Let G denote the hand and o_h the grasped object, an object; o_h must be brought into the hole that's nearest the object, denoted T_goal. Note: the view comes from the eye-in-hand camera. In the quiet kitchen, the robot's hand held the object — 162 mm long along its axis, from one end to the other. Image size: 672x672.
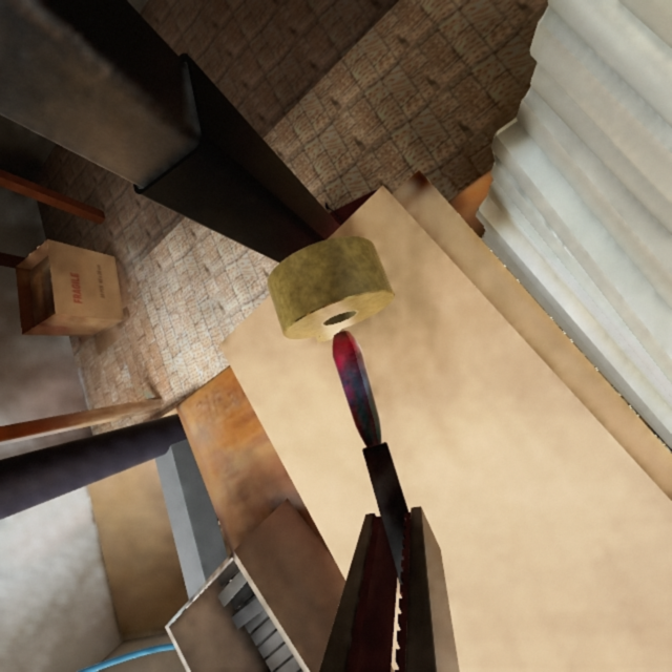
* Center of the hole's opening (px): (339, 318)
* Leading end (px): (341, 334)
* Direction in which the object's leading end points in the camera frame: [-0.26, -0.91, 0.33]
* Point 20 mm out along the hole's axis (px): (351, 351)
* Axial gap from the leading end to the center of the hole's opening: 8.6 mm
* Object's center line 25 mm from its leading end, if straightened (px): (356, 375)
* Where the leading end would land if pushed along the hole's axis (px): (336, 320)
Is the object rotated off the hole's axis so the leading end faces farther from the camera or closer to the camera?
Farther
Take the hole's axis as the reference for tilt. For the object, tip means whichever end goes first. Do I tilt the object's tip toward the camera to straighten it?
Yes.
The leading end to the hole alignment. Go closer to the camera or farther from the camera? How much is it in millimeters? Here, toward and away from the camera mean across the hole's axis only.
Can't tell exactly from this view: somewhere between 7.0 mm closer and 4.0 mm farther. A closer look or another angle would help.
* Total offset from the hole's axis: 3.2 mm
